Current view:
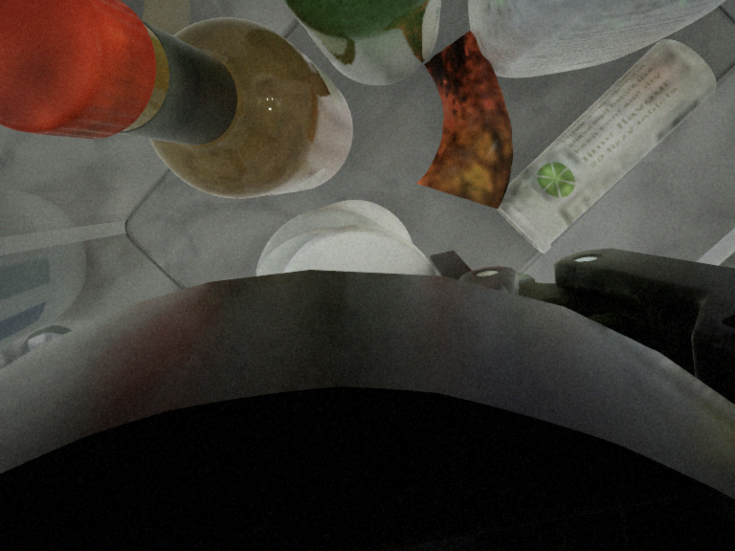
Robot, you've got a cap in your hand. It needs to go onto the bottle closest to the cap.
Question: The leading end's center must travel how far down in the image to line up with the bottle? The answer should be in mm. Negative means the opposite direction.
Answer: -0.2
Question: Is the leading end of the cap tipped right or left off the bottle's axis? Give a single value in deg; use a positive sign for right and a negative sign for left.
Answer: -6
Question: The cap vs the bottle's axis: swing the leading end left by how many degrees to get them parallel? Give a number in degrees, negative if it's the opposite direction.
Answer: -6
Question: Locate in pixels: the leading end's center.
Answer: [359, 306]
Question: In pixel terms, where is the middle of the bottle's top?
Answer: [319, 302]
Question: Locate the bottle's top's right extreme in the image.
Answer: [389, 303]
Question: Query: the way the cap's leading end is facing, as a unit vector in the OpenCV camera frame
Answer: [0.00, -0.19, 0.98]
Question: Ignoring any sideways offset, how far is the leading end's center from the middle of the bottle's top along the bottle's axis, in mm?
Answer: 3.8 mm
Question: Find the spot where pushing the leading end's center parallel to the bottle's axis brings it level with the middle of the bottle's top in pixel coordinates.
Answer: [361, 303]
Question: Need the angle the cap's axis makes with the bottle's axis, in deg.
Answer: 6 degrees
